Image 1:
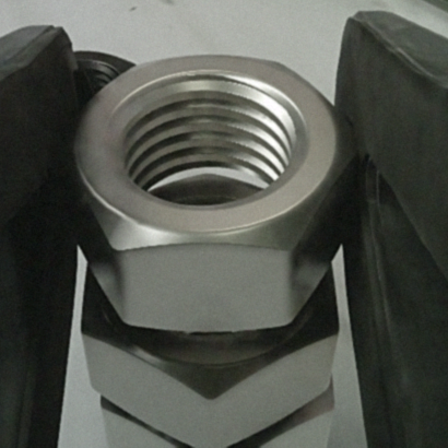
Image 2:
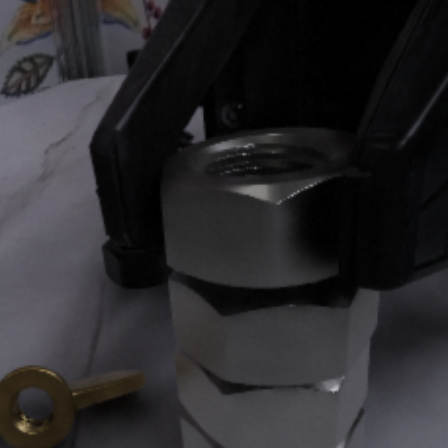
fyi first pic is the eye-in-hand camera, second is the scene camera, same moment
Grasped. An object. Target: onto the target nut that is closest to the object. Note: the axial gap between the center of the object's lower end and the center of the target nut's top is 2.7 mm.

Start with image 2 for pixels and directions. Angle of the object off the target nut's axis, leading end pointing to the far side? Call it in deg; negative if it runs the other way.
1
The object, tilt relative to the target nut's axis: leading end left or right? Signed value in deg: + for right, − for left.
-1
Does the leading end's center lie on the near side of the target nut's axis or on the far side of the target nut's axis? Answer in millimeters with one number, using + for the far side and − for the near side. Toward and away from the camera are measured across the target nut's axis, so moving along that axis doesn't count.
-1.4
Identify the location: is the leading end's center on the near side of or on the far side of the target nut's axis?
Near side
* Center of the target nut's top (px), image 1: (207, 260)
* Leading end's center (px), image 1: (209, 228)
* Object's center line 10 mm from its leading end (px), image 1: (206, 151)
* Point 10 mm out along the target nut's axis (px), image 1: (206, 186)
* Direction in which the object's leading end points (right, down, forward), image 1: [0.04, 0.74, 0.67]
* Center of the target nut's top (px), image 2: (270, 260)
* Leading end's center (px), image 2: (262, 246)
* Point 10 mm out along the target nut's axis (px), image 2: (268, 186)
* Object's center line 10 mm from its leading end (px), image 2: (262, 169)
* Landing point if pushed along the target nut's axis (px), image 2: (263, 265)
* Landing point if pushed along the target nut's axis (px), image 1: (209, 247)
